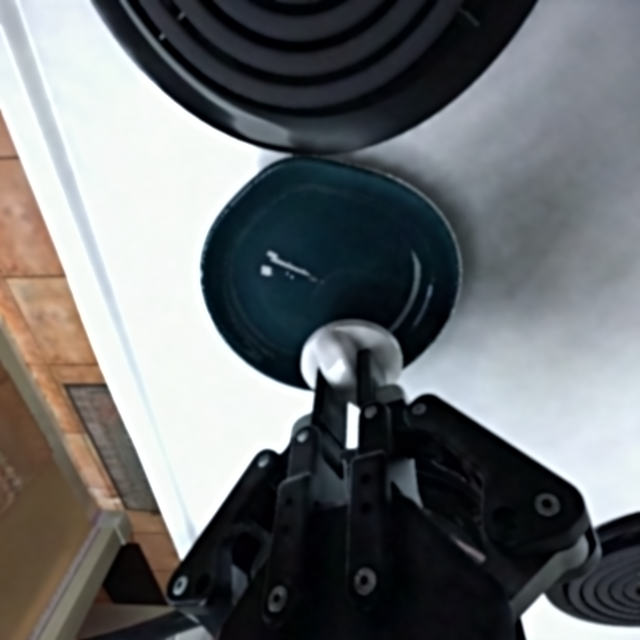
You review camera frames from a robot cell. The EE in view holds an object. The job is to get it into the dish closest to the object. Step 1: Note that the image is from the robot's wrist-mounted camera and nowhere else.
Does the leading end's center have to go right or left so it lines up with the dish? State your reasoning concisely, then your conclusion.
Leading end at (351, 360), dish at (327, 294)
Gap along the axis ≈ 10.5 mm
Pushed straight in, it lands at (351, 348)
Its miss has a component of 24.9 px right
Scale that way ≈ 1.93 px/mm
Offset = 24.9 / 1.93 = 12.9 mm
Final answer: left
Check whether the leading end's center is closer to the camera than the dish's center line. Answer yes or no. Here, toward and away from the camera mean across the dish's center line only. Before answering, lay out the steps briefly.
Leading end at (351, 360), dish at (327, 294)
Gap along the axis ≈ 10.5 mm
Pushed straight in, it lands at (351, 348)
Its miss has a component of 53.6 px farther from the camera
Scale that way ≈ 1.67 px/mm
Offset = 53.6 / 1.67 = 32.1 mm
Final answer: no
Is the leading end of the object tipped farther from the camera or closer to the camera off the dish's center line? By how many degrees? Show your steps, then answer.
If it were straight, the object would be seen about 36° from end-on
It's seen about 40° from end-on
Its back end leans 40 - 36 = 4° farther from the camera, so its leading end points closer to the camera
Final answer: closer, 4°
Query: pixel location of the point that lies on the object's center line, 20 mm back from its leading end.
(352, 387)
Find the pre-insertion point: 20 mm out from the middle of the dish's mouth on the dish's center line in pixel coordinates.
(325, 314)
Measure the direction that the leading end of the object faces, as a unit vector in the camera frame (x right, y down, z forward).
[0.05, -0.56, 0.83]
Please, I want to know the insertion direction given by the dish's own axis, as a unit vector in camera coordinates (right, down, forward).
[0.05, -0.50, 0.87]
